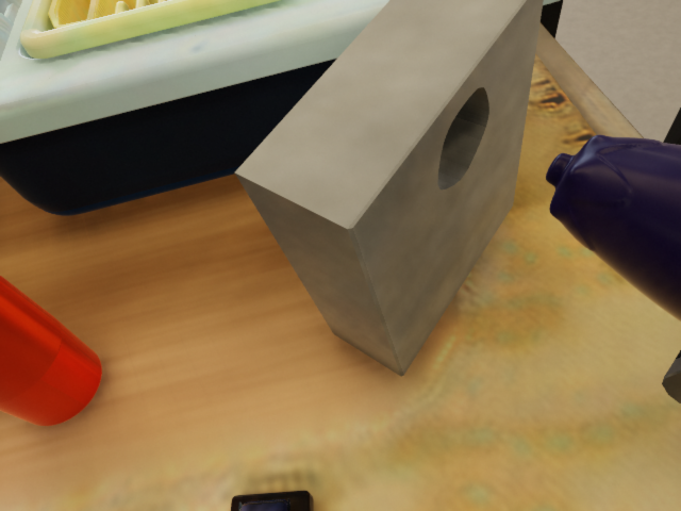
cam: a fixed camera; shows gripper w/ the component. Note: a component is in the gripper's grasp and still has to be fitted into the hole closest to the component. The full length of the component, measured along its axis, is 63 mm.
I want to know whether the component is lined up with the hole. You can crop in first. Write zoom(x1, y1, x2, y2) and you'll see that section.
zoom(281, 0, 681, 400)
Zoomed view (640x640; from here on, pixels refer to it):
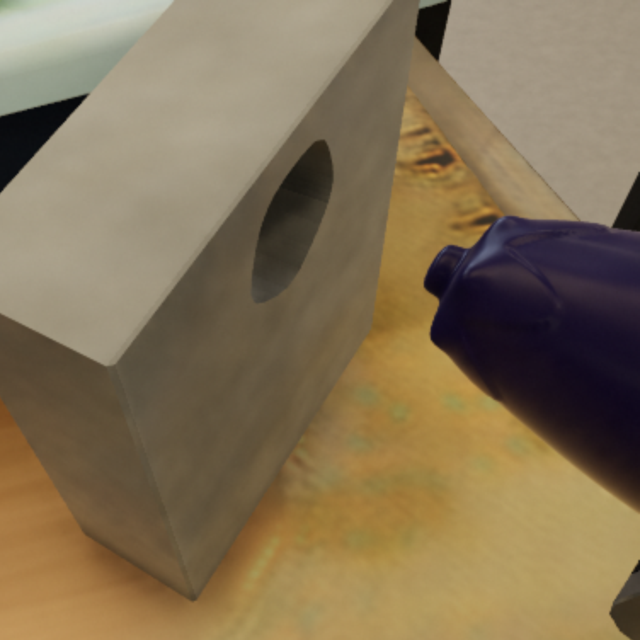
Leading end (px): (431, 264)
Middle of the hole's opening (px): (293, 226)
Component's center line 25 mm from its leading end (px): (612, 345)
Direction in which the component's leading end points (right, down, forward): [-0.80, -0.49, 0.35]
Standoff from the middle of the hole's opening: 22 mm
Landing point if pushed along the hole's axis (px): (294, 216)
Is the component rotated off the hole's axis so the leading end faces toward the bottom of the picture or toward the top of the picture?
Up
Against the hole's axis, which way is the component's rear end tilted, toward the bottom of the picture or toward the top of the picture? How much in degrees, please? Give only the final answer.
Down, 5°
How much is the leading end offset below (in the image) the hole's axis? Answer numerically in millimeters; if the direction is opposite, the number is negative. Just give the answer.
-1
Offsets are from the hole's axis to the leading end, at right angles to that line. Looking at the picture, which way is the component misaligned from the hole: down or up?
Up
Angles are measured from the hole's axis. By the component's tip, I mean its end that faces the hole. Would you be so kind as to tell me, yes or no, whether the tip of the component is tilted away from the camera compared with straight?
No
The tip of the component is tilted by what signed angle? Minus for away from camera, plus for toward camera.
+4°
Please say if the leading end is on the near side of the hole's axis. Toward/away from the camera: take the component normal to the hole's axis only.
Yes
